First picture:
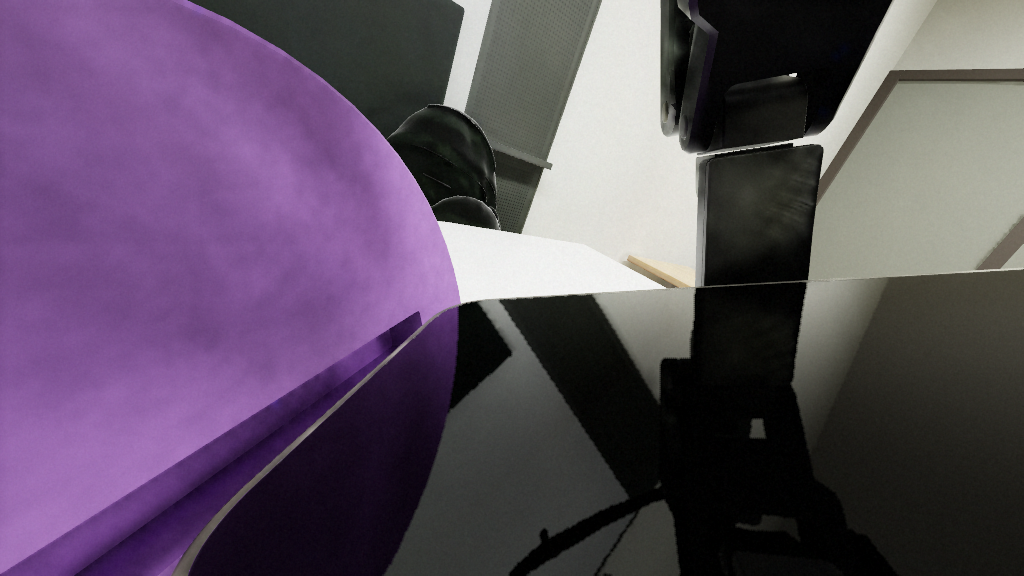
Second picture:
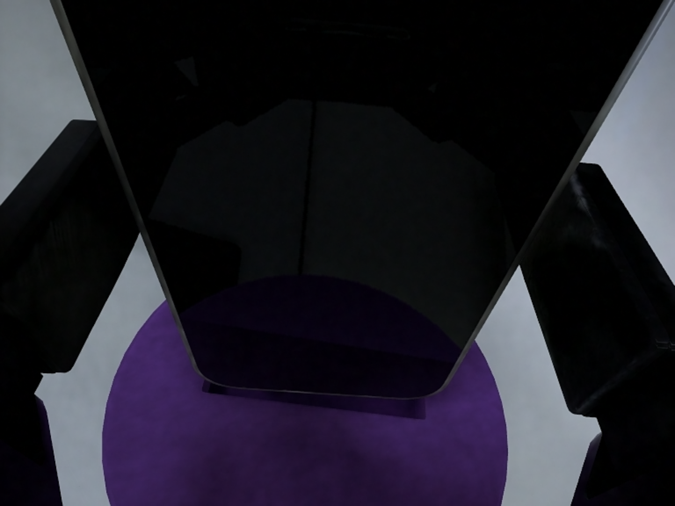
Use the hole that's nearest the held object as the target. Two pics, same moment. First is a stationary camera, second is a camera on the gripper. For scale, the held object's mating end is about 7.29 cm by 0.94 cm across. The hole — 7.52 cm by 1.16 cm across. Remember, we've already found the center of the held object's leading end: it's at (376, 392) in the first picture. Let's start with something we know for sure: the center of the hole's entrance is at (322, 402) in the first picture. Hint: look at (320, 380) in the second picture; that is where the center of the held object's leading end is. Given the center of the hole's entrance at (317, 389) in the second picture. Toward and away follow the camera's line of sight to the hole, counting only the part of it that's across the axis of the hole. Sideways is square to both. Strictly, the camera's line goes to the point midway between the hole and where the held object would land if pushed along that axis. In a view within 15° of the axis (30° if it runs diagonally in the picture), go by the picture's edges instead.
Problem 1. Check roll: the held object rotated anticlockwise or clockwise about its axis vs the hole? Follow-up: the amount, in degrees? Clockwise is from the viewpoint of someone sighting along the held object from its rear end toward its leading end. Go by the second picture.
2° anticlockwise
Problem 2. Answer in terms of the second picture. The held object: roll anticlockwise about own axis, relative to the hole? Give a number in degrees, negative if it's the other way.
2
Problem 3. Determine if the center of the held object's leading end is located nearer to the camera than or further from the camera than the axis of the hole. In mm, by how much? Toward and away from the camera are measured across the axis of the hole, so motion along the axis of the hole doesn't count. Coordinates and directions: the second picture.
3 mm nearer
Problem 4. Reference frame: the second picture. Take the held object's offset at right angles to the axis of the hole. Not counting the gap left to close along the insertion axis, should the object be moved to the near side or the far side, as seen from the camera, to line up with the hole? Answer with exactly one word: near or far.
far
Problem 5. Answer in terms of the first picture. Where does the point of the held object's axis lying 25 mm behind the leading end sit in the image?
(510, 393)
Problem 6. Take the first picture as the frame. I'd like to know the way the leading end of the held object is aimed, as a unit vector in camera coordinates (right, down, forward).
[-0.97, 0.06, 0.22]
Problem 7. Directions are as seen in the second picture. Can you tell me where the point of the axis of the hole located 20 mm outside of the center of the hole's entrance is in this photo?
(323, 362)
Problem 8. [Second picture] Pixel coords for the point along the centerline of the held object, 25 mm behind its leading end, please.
(324, 339)
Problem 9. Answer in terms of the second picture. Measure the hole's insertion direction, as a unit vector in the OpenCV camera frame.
[-0.14, 0.65, 0.74]
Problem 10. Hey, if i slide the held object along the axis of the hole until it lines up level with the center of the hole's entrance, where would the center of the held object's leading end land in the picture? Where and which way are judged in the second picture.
(316, 398)
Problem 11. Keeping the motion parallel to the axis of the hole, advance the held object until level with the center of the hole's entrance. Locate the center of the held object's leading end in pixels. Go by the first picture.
(317, 389)
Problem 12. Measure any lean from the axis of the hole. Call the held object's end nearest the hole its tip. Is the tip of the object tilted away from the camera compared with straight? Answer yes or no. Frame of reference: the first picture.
no
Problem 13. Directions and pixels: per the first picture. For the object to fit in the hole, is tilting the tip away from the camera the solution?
Yes
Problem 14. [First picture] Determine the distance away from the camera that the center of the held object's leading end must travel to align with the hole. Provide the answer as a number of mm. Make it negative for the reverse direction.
2
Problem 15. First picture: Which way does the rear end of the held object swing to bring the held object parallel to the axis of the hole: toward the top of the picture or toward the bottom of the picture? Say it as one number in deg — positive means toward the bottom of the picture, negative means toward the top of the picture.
2
